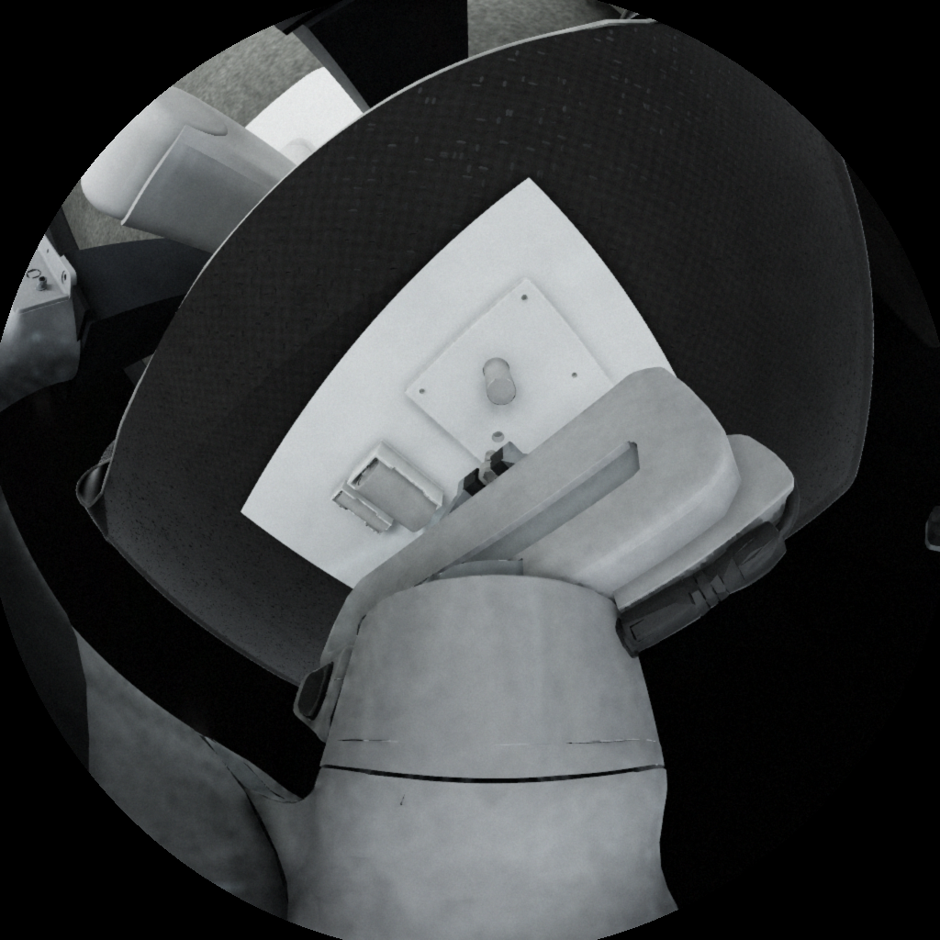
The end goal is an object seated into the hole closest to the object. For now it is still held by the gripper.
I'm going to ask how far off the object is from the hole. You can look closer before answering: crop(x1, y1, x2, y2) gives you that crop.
crop(450, 410, 550, 510)
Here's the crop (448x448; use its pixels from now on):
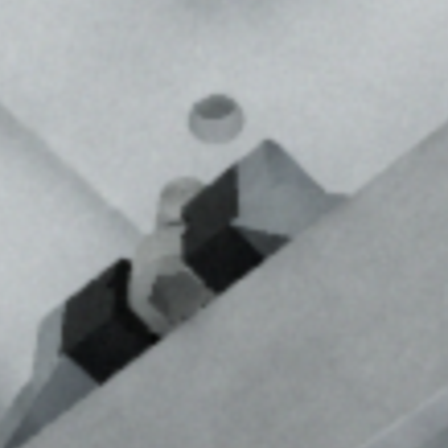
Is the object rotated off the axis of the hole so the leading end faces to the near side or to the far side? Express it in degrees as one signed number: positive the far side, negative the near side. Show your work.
If it were straight, the object would be seen about 31° from end-on
It's seen about 25° from end-on
Its tail end leans 31 - 25 = 6° to the near side, so its leading end points to the far side
So: +6
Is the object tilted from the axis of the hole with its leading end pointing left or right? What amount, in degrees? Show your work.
Leading end at [186, 202]
20 mm back along its center line: [181, 266]
If it were straight, that would be at [194, 280]
The difference has a component of 11.6 px left
At about 7.58 px/mm, that's 11.6 / 7.58 = 1.5 mm
Its tail end leans asin(1.5 / 20) = 4° that way, so its leading end points right
So: right, 4 degrees
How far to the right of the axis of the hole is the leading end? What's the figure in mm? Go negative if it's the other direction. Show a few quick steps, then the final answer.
Leading end at [186, 202], hole at [216, 121]
Gap along the axis ≈ 27.5 mm
Pushed straight in, it lands at [178, 113]
Its miss has a component of 37.1 px left
Scale that way ≈ 6.27 px/mm
Offset = 37.1 / 6.27 = 5.9 mm
So: -5.9
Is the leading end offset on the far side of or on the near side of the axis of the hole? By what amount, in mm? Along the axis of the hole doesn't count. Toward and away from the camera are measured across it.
near side, 2.1 mm
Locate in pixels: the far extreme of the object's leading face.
[189, 228]
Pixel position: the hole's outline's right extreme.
[244, 117]
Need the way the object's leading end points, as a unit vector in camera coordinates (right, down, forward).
[0.10, -0.46, 0.88]
